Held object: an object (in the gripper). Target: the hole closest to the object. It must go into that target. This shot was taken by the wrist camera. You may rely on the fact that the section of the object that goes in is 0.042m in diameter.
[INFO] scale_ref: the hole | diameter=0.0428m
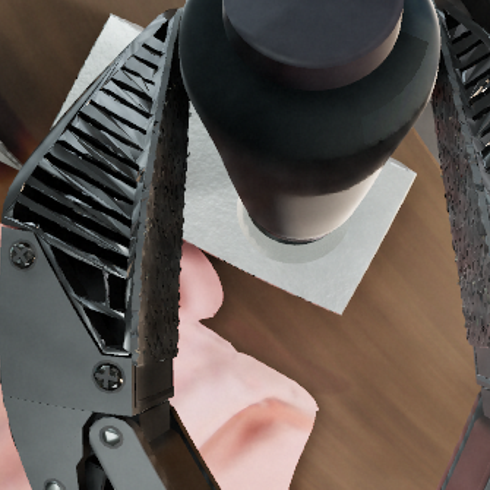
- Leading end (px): (299, 192)
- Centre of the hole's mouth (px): (294, 210)
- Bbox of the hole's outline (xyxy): [237, 155, 351, 263]
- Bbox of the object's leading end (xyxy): [247, 144, 351, 242]
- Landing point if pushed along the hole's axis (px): (299, 188)
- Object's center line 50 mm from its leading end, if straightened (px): (297, 222)
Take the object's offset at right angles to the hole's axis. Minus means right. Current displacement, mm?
-2.0 mm
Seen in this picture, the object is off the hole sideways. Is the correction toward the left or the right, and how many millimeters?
Toward the left, 2.0 mm
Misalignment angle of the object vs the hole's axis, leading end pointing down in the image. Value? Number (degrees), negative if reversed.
24
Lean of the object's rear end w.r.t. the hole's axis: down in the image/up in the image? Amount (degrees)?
Up, 24°
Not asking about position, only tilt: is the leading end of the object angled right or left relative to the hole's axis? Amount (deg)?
Left, 1°
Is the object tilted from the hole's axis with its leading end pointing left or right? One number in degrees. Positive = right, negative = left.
-1
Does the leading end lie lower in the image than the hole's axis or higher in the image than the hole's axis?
Higher
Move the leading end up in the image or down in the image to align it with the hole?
Down
